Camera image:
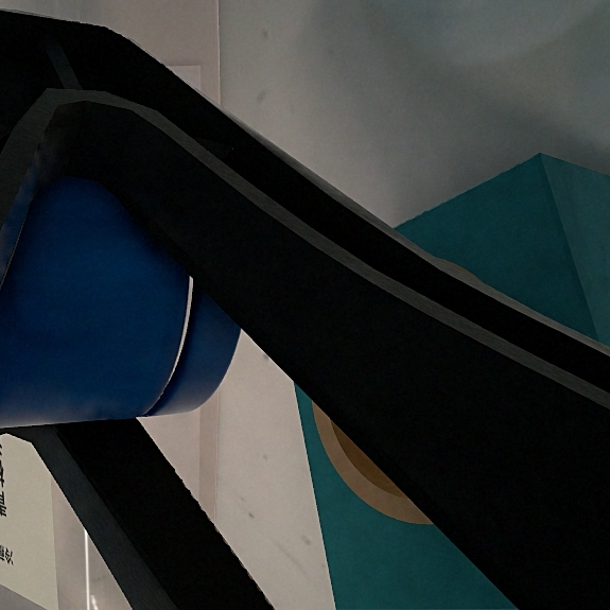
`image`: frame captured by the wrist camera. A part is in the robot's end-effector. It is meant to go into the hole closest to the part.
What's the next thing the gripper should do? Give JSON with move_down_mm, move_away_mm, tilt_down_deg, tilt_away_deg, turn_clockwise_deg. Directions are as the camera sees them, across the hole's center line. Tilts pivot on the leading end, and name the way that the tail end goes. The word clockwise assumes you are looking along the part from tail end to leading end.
{"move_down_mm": 14.1, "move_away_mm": 8.7, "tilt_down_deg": -4, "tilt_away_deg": -10, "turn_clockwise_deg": 0}
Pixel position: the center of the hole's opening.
(405, 386)
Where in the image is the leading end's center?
(172, 256)
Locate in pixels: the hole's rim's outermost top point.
(408, 277)
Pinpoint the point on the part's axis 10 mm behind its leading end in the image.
(73, 255)
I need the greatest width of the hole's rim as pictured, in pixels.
223
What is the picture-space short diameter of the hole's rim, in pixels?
180
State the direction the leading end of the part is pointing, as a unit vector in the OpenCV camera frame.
[0.89, -0.02, 0.45]
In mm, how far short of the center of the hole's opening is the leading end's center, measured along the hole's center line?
47.3 mm
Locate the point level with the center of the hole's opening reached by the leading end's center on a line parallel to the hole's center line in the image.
(460, 288)
